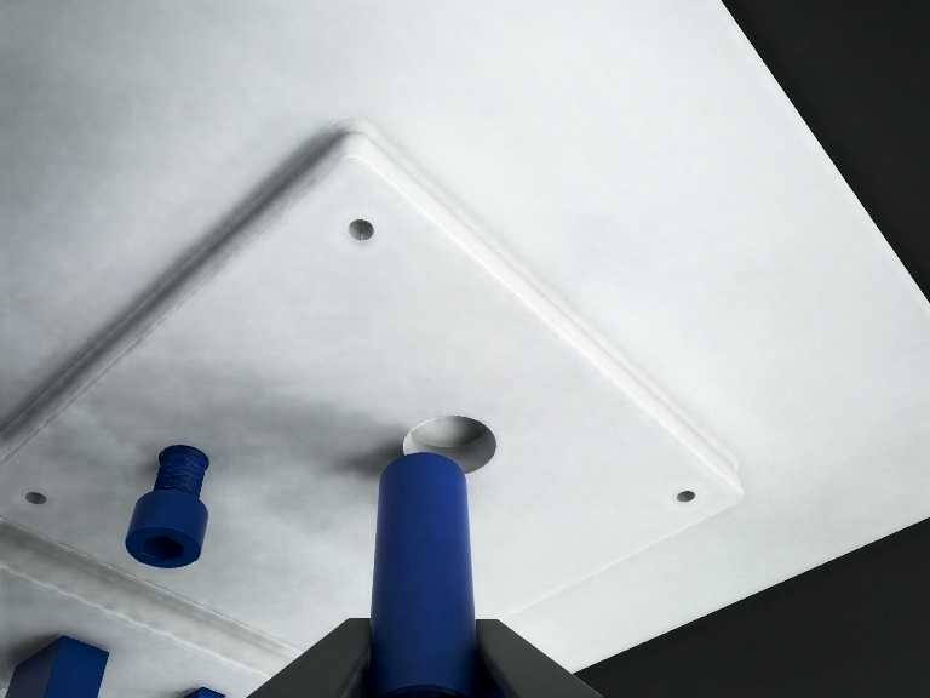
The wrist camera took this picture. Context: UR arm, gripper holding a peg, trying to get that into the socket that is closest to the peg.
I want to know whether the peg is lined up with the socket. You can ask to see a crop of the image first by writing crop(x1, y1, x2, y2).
crop(270, 208, 760, 698)
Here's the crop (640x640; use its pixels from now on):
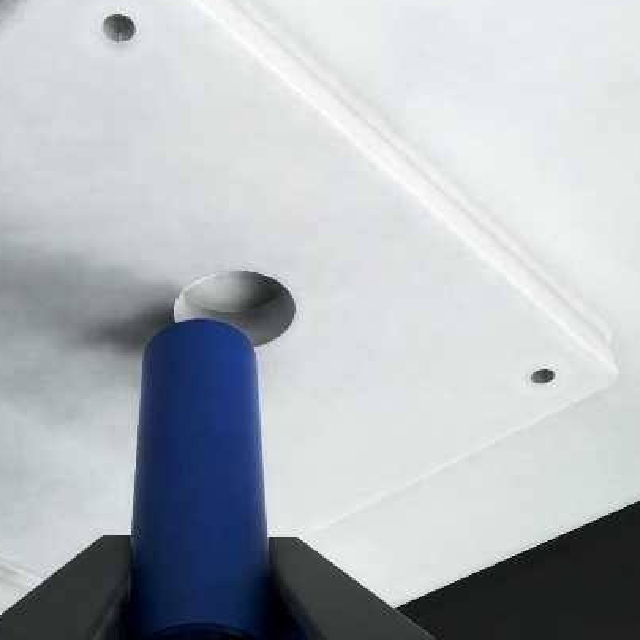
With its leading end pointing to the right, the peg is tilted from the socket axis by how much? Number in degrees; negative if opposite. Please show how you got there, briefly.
Leading end at (199, 361)
30 mm back along its center line: (199, 530)
If it were straight, that would be at (202, 558)
The difference has a component of 1.7 px to the left
At about 8.35 px/mm, that's 1.7 / 8.35 = 0.2 mm
Its tail end leans asin(0.2 / 30) = 0° that way
Final answer: 0
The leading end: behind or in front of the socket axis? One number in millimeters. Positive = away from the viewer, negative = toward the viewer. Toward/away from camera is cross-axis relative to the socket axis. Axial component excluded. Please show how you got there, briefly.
Leading end at (199, 361), socket at (234, 312)
Gap along the axis ≈ 6.5 mm
Pushed straight in, it lands at (199, 325)
Its miss has a component of 11.7 px away from the viewer
Scale that way ≈ 4.51 px/mm
Offset = 11.7 / 4.51 = 2.6 mm
Final answer: 2.6
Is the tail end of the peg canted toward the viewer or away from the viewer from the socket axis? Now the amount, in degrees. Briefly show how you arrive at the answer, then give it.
If it were straight, the peg would be seen about 52° from end-on
It's seen about 41° from end-on
Its tail end leans 52 - 41 = 11° toward the viewer, so its leading end points away from the viewer
Final answer: toward, 11 degrees
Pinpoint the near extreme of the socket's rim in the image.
(234, 271)
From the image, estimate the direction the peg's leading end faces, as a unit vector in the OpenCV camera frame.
[-0.04, -0.53, 0.84]
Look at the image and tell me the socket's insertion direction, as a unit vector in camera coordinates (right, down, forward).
[-0.05, -0.68, 0.73]
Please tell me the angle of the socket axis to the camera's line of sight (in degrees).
50 degrees
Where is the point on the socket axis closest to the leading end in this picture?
(236, 348)
